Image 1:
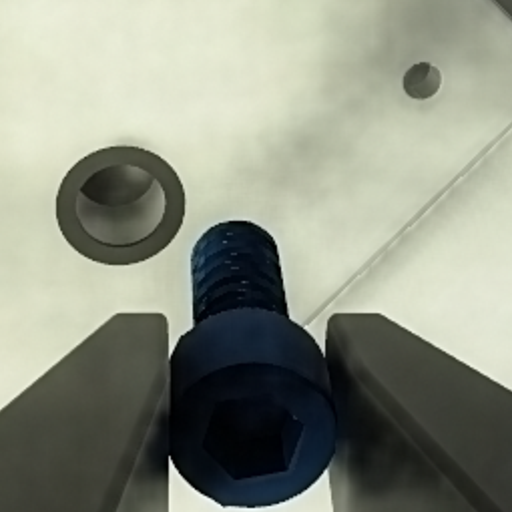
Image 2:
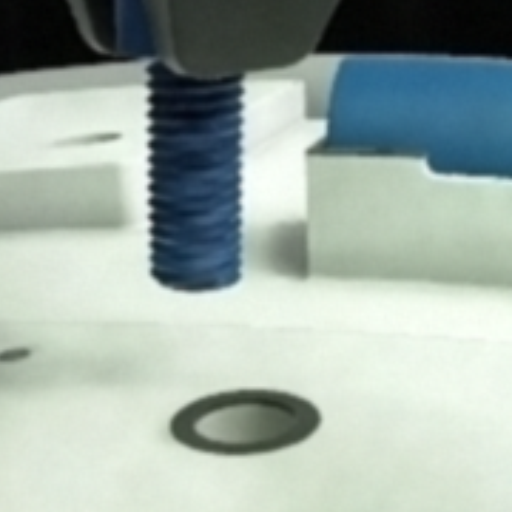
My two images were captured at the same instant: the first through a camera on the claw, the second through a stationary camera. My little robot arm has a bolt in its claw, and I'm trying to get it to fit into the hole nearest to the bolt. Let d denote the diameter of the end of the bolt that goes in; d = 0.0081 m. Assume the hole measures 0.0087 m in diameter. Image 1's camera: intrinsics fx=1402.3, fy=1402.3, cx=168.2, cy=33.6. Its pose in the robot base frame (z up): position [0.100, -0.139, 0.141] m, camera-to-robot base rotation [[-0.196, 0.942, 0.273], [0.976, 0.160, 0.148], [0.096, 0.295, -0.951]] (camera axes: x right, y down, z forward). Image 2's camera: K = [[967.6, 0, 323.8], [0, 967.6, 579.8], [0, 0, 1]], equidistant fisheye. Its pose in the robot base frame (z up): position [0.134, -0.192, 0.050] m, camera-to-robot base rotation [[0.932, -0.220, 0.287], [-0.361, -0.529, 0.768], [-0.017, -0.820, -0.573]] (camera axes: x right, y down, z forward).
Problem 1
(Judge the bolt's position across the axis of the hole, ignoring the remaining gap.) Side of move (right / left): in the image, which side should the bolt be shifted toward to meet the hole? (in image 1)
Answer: Left

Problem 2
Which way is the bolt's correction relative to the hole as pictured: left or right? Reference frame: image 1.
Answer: Left

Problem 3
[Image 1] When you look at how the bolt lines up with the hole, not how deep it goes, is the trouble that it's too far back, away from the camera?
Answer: Yes

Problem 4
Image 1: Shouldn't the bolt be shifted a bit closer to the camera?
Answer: Yes

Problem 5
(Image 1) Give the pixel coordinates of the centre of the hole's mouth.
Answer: [120, 206]

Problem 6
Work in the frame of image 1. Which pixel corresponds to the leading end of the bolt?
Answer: [234, 257]

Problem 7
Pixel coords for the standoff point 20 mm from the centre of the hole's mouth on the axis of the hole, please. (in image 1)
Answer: [135, 304]

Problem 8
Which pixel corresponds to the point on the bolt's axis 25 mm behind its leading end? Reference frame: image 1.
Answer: [249, 411]

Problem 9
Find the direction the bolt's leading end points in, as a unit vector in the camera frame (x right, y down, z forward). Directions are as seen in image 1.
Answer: [0.00, -0.31, 0.95]

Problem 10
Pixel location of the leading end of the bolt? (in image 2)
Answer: [195, 276]

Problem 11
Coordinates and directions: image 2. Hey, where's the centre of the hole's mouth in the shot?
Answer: [245, 419]

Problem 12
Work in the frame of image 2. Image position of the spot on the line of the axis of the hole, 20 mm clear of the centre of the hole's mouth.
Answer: [232, 186]

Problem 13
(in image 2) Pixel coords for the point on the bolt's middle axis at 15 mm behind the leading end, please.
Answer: [195, 111]

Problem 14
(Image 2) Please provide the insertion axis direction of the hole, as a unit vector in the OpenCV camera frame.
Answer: [0.02, 0.82, 0.57]

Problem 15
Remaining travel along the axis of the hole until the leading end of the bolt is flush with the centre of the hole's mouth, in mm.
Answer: 10.2 mm

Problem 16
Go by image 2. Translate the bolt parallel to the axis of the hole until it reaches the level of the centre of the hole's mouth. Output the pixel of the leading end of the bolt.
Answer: [203, 380]

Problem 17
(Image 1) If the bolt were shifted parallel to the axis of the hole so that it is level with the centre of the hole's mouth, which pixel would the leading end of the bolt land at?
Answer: [220, 211]
